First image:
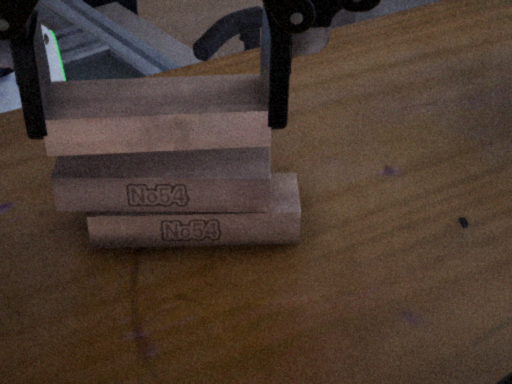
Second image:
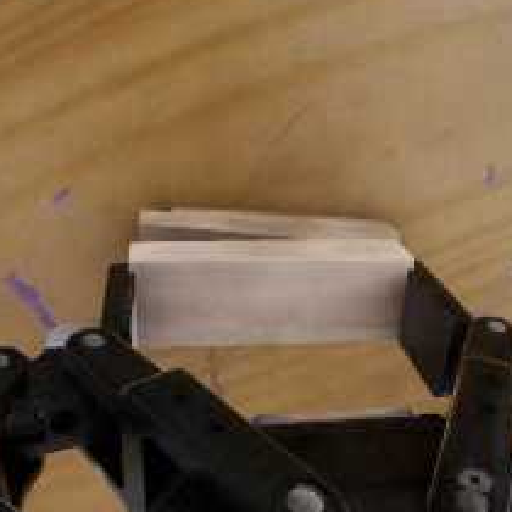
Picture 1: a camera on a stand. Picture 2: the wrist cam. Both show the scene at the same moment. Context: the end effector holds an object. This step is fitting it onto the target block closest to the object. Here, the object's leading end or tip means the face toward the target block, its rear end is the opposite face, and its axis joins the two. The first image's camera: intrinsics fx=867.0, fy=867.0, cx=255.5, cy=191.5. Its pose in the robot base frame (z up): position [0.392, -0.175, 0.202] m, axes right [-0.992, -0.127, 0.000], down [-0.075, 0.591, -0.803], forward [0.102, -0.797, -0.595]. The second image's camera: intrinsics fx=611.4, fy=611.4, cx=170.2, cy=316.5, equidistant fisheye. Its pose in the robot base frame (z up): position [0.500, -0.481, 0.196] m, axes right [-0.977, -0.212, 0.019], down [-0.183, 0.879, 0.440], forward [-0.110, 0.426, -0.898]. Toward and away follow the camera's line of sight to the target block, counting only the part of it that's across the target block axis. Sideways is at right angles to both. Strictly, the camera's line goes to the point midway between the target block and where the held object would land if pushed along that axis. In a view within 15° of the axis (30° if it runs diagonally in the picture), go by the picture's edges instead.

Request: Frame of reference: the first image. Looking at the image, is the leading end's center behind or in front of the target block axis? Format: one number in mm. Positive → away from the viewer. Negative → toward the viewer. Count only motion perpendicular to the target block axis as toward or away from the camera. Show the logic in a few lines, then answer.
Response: The first image: leading end at (159, 131), target block at (163, 158)
The second image: leading end at (265, 280), target block at (262, 273)
Let g be the gap along the axis, d the offset away from the first image's camera, and s the offset to the right in the first image
s ≈ -0.6 mm
In the first image it looks 9.4 mm out along the axis: 0.83 g + 0.56 d = 9.4
In the second image it looks 2.2 mm out along the axis: 0.41 g - 0.85 d + 0.34 s = 2.2
Solving: g = 10.0 mm, d = 2.0 mm
=> +2.0
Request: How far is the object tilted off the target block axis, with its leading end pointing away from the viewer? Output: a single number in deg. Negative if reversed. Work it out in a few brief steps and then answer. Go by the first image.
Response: If it were straight, the object would be seen about 58° from end-on
It's seen about 56° from end-on
Its rear end leans 58 - 56 = 2° toward the viewer, so its leading end points away from the viewer
=> +2
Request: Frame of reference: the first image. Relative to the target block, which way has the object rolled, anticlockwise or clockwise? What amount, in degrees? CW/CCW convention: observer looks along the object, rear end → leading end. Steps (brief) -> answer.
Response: Across its leading end, its midline runs from (49, 136) to (267, 126)
Matched to the target block, that would run from (51, 129) to (267, 133)
So it's rolled about 6° anticlockwise
=> Anticlockwise, 6°
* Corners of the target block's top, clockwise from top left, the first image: (63, 138), (271, 139), (271, 179), (48, 178)
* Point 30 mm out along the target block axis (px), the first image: (157, 83)
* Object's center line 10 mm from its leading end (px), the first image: (157, 106)
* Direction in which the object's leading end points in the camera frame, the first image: [-0.01, 0.79, 0.61]
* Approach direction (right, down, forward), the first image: [0.00, 0.80, 0.60]
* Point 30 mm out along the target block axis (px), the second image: (280, 318)
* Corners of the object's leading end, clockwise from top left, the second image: (129, 242), (396, 239), (384, 316), (133, 322)
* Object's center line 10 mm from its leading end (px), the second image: (272, 296)
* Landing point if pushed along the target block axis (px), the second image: (260, 267)
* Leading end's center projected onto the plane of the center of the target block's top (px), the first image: (161, 155)
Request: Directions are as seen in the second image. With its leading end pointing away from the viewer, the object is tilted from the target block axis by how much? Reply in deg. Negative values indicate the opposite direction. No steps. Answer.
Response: -2
